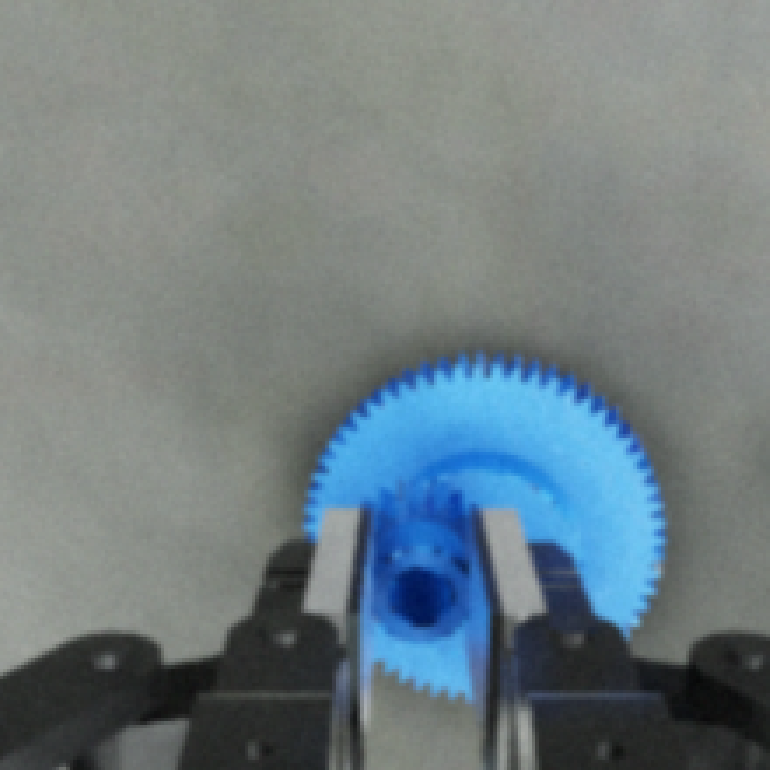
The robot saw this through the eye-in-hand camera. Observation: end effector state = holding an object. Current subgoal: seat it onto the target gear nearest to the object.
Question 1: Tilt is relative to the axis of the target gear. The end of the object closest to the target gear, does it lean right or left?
It leans left.

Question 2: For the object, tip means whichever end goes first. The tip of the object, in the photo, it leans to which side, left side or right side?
left

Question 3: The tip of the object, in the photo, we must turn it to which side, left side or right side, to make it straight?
right

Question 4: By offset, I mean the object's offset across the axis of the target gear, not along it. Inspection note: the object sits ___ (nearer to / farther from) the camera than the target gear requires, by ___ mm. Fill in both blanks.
Nearer to, 3.5 mm

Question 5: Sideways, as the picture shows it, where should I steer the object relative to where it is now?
Further right

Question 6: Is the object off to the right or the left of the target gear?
It's off to the left.
